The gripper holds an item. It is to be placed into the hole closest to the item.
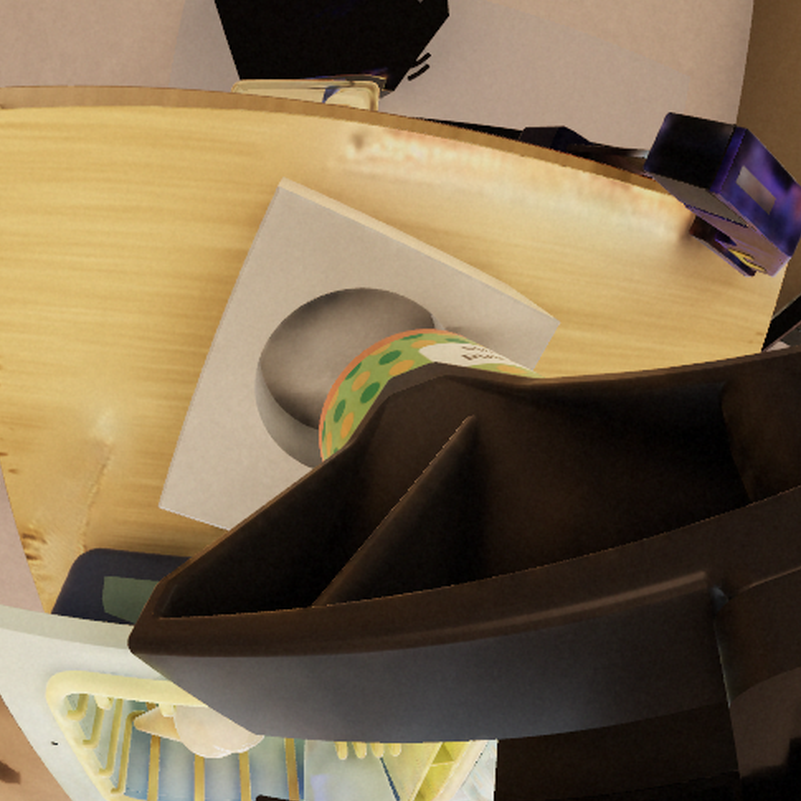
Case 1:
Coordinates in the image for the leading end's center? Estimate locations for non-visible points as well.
(419, 428)
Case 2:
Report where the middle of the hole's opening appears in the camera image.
(359, 389)
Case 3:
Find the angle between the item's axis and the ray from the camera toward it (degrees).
30 degrees
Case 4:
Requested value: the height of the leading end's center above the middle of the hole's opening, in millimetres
12 mm
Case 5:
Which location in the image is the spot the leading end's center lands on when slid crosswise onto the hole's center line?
(364, 407)
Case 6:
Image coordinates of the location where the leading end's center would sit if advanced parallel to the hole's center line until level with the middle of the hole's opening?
(411, 409)
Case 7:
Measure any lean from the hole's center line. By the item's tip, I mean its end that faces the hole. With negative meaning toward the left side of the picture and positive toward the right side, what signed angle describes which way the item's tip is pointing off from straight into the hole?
-9°
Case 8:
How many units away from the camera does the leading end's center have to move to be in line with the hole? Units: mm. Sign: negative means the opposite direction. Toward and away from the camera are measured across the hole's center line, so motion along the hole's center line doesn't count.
-13
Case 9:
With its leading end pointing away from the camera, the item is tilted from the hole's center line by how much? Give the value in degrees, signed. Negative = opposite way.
4
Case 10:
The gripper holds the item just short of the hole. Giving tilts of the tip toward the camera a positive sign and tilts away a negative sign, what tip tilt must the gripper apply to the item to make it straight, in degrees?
+4°
